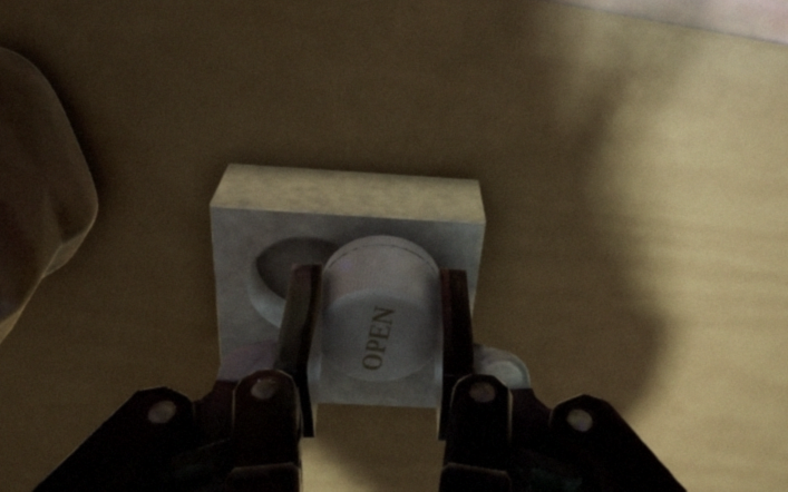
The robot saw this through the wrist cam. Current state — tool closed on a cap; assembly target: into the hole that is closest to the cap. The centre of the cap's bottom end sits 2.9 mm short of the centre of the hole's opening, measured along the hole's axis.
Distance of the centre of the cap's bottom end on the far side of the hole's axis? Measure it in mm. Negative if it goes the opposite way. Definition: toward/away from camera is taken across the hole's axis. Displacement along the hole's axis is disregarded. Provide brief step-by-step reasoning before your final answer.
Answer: Leading end at (381, 283), hole at (307, 287)
Gap along the axis ≈ 2.9 mm
Pushed straight in, it lands at (381, 277)
Its miss has a component of 18.4 px towards the camera
Scale that way ≈ 3.09 px/mm
Offset = 18.4 / 3.09 = 6.0 mm
=> -6.0

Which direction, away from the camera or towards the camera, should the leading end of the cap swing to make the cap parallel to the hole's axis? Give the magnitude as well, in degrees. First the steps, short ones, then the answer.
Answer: Leading end at (381, 283)
20 mm back along its center line: (378, 335)
If it were straight, that would be at (379, 331)
The difference has a component of 4.2 px away from the camera
At about 3.31 px/mm, that's 4.2 / 3.31 = 1.3 mm
Its back end leans asin(1.3 / 20) = 4° that way, so its leading end points towards the camera
=> Away, 4 degrees

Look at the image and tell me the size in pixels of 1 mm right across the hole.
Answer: 3.8

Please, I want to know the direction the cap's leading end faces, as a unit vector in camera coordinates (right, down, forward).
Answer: [-0.01, -0.56, 0.83]

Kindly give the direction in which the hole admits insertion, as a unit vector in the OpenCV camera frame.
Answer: [-0.02, -0.50, 0.86]

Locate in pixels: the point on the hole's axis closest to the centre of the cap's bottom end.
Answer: (306, 293)
